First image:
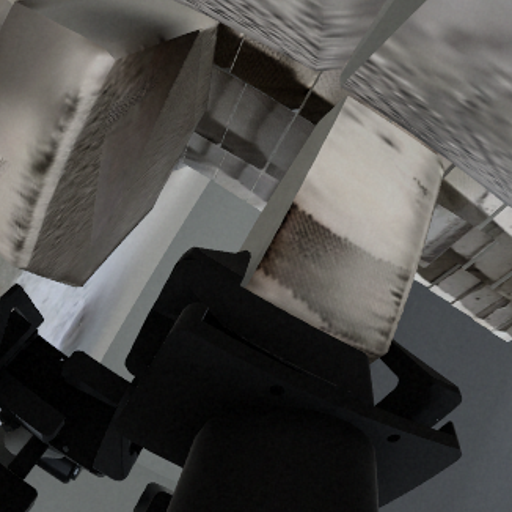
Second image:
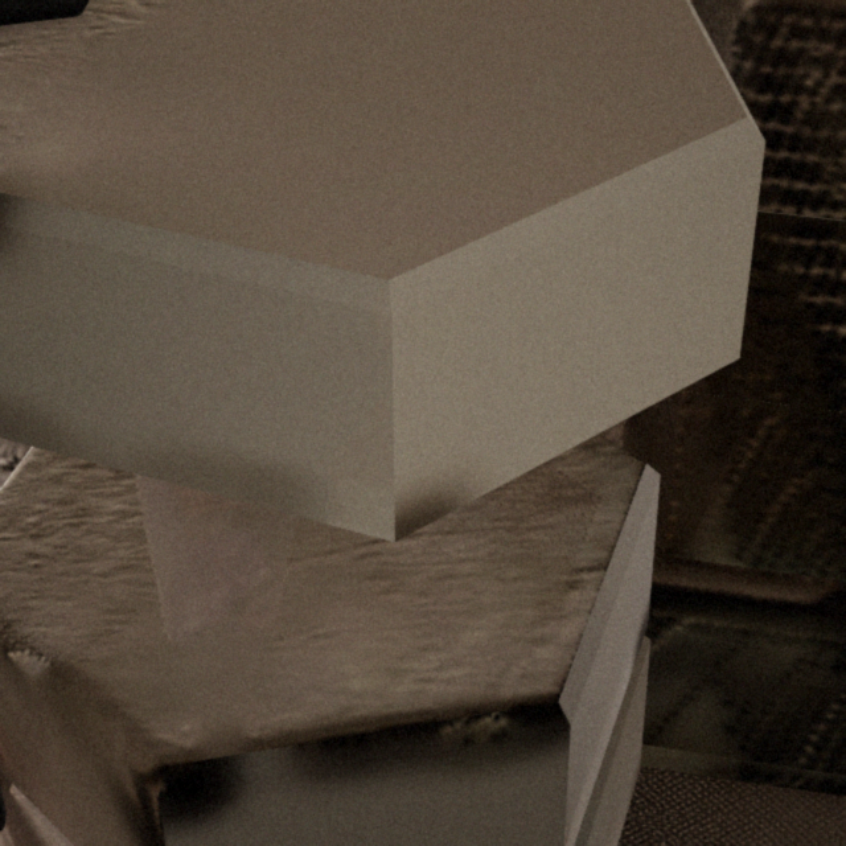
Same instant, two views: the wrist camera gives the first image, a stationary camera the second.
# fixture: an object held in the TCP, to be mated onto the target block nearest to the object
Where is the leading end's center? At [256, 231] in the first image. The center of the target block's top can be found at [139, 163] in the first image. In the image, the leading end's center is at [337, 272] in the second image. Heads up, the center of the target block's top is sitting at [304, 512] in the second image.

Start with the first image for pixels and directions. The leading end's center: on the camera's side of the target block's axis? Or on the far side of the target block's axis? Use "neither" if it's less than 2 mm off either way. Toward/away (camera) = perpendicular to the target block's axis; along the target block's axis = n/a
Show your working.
The first image: leading end at [256, 231], target block at [139, 163]
The second image: leading end at [337, 272], target block at [304, 512]
Let g be the gap along the axis, d the offset away from the first image's camera, and s the offset downward in the first image
s ≈ -1.4 mm
In the first image it looks 92.1 mm out along the axis: 0.95 g + 0.32 d = 92.1
In the second image it looks 12.7 mm across the axis (right is positive): 0.81 d - 0.58 s = 12.7
Solving: g = 92.0 mm, d = 14.7 mm
Answer: Far side
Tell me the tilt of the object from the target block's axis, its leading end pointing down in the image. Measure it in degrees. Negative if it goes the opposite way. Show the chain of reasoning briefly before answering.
Leading end at [256, 231]
50 mm back along its center line: [316, 267]
If it were straight, that would be at [317, 266]
The difference has a component of 0.9 px down in the image
At about 1.41 px/mm, that's 0.9 / 1.41 = 0.6 mm
Its back end leans asin(0.6 / 50) = 1° that way, so its leading end points up in the image
Answer: -1
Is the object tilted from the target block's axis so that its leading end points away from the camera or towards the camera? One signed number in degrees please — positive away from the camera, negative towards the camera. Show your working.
If it were straight, the object would be seen about 92° from end-on
It's seen about 93° from end-on
Its back end leans 93 - 92 = 1° away from the camera, so its leading end points towards the camera
Answer: -1
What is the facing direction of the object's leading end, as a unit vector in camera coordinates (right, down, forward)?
[-0.86, -0.52, 0.00]
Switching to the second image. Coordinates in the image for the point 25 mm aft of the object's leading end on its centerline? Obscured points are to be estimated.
[335, 196]
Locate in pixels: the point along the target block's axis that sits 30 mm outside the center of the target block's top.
[300, 435]
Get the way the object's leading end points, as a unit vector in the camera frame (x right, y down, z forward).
[0.00, 0.78, 0.63]
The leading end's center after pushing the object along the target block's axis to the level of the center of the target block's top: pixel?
[347, 525]
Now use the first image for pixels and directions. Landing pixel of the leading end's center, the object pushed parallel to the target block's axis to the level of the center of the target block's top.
[146, 165]
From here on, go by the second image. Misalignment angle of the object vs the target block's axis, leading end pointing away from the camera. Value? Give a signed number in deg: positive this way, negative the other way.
+1
